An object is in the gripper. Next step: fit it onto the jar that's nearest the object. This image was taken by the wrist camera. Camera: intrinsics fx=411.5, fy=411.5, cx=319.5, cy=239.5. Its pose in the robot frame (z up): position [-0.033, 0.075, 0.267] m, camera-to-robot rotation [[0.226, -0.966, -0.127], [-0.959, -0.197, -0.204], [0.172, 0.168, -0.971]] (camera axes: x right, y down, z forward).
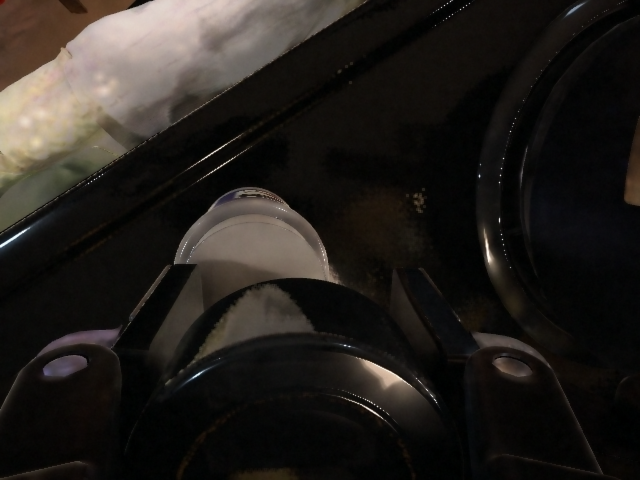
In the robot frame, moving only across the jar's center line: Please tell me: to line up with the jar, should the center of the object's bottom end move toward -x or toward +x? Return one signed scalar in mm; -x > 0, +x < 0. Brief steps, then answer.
Move to the right ≈ -5.4 mm, along [0.34, -0.94, 0.00]
Move further from the camera ≈ -8.1 mm, along [-0.94, -0.34, 0.00]
x: -5.4 × 0.34 + -8.1 × -0.94 = 5.8 mm
Answer: -5.8
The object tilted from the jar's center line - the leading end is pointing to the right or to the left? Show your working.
Leading end at x=295, y=397
10 mm back along its center line: x=296, y=436
If it were straight, that would be at x=302, y=432
The difference has a component of 7.0 px to the left
At about 6.55 px/mm, that's 7.0 / 6.55 = 1.1 mm
Its tail end leans asin(1.1 / 10) = 6° that way, so its leading end points to the right
Answer: right
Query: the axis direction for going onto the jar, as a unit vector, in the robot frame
[0.00, 0.00, -1.00]
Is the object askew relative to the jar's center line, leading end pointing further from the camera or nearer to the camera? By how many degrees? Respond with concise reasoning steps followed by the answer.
If it were straight, the object would be seen about 31° from end-on
It's seen about 34° from end-on
Its tail end leans 34 - 31 = 3° further from the camera, so its leading end points nearer to the camera
Answer: 3° nearer
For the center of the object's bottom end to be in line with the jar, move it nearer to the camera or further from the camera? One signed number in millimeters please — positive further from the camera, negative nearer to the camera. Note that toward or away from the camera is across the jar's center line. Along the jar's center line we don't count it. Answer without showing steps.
-8.1
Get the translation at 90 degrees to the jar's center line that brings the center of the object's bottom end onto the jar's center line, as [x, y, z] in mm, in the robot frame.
[5.8, 7.8, 0.0]
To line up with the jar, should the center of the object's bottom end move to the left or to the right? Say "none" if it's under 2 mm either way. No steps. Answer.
left
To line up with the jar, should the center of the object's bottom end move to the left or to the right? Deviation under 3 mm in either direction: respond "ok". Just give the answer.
left
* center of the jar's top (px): x=254, y=296
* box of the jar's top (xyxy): [176, 222, 327, 366]
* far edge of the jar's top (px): x=264, y=365
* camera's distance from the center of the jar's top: 10.9 cm
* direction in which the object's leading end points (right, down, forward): [-0.07, -0.23, 0.97]
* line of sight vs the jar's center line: 17°
